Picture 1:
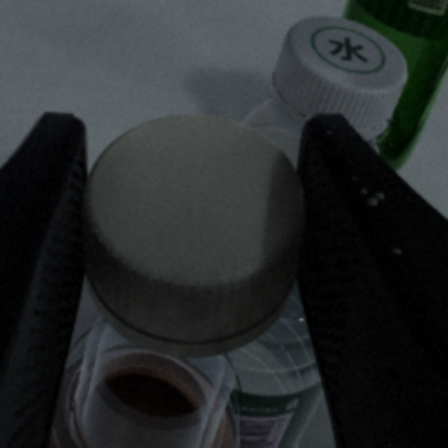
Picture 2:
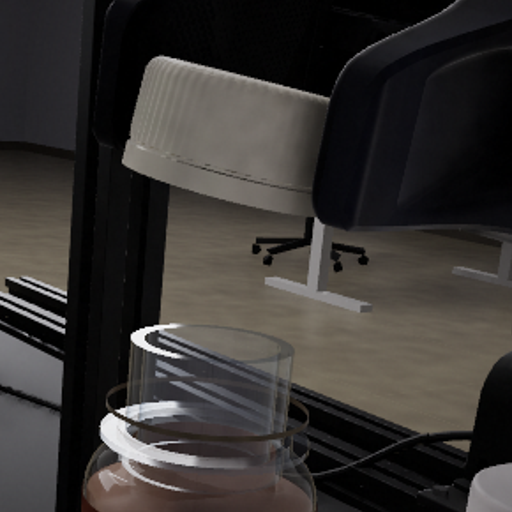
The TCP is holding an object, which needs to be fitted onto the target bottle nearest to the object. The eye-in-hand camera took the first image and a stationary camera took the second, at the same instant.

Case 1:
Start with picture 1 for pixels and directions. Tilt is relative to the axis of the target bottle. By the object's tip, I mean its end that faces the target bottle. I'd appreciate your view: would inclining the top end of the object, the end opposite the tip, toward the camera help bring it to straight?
No
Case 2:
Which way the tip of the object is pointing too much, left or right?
It points too much to the right.
